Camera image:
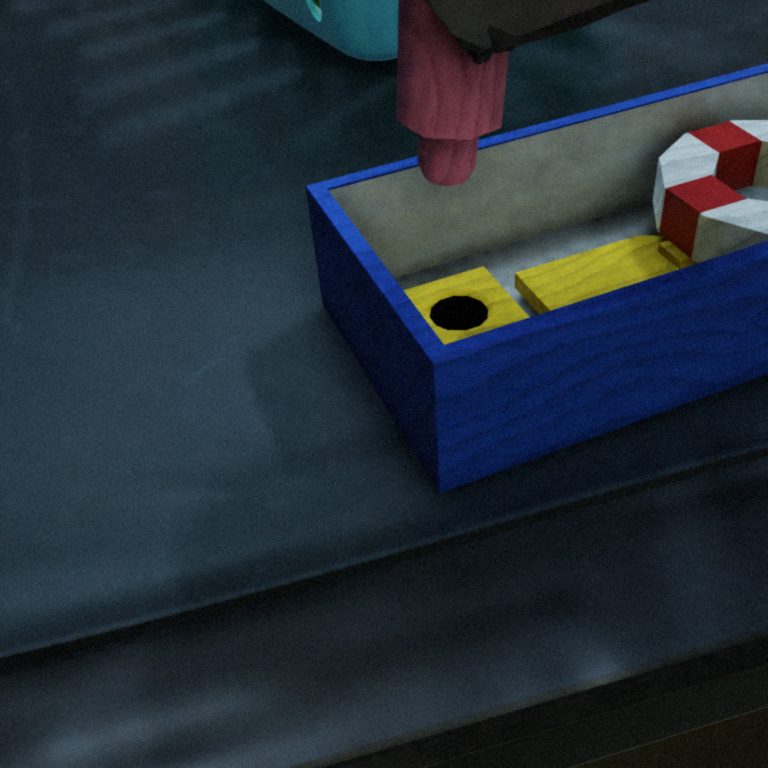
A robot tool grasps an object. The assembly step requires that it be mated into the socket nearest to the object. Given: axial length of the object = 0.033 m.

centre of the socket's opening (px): (458, 309)
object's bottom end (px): (446, 175)
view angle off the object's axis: 60.6°
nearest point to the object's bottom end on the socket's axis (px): (456, 174)
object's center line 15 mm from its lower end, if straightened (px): (443, 92)
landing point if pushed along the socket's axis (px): (450, 310)

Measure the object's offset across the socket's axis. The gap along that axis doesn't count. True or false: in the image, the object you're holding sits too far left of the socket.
True

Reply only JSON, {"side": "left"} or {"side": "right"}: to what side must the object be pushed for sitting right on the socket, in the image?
{"side": "right"}

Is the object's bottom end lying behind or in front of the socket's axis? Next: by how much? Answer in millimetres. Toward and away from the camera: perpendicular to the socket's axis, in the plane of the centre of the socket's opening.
0.3 mm in front

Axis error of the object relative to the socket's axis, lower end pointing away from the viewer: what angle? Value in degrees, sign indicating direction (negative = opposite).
0.4
